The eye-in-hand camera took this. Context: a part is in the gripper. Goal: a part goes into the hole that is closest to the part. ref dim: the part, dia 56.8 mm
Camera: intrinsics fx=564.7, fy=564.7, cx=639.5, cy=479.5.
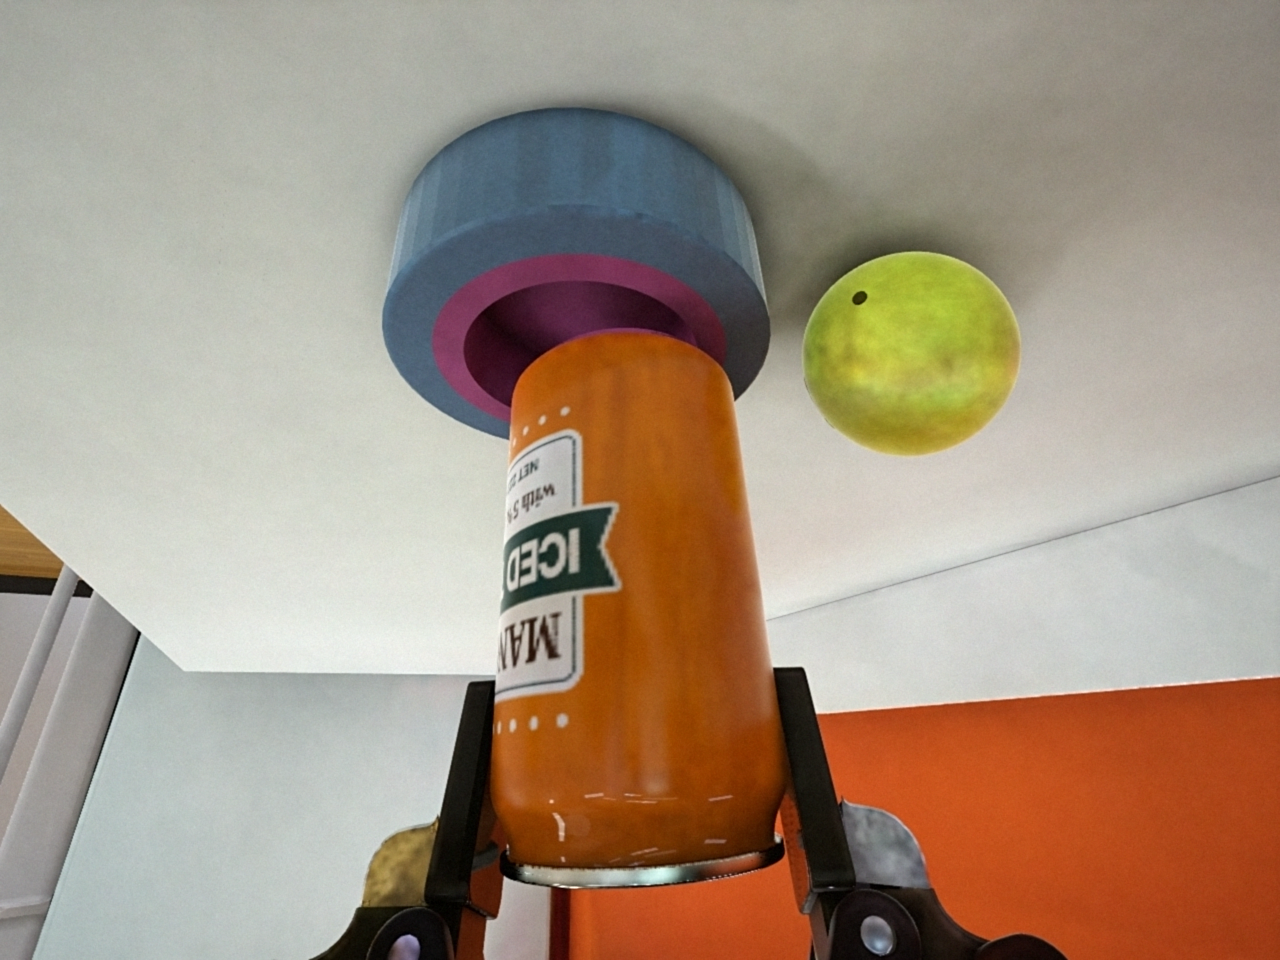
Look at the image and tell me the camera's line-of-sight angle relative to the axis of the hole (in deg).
54°

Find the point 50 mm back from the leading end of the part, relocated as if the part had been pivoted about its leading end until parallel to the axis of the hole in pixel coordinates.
(629, 570)

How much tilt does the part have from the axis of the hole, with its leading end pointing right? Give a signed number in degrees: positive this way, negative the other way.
0

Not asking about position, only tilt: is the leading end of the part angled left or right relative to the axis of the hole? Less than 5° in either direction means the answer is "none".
none

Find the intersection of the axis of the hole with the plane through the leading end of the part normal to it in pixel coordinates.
(583, 380)

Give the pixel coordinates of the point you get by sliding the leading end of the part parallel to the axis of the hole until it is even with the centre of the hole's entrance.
(621, 372)

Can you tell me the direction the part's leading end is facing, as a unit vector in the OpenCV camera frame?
[-0.05, -0.90, 0.43]

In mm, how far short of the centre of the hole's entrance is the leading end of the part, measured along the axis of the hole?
4.8 mm

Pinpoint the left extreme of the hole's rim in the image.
(466, 366)

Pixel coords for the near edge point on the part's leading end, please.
(624, 324)

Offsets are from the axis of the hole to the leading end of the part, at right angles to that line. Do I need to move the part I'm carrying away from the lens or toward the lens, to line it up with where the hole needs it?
I need to move it toward the lens.

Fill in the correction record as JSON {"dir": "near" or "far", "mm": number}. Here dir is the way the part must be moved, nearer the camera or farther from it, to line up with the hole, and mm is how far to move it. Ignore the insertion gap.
{"dir": "near", "mm": 3.4}

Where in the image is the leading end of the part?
(622, 387)

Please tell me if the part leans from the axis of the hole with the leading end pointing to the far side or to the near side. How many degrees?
Far side, 1°

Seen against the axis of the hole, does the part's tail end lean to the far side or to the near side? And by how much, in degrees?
Near side, 1°

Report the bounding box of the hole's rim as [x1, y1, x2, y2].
[463, 280, 696, 423]
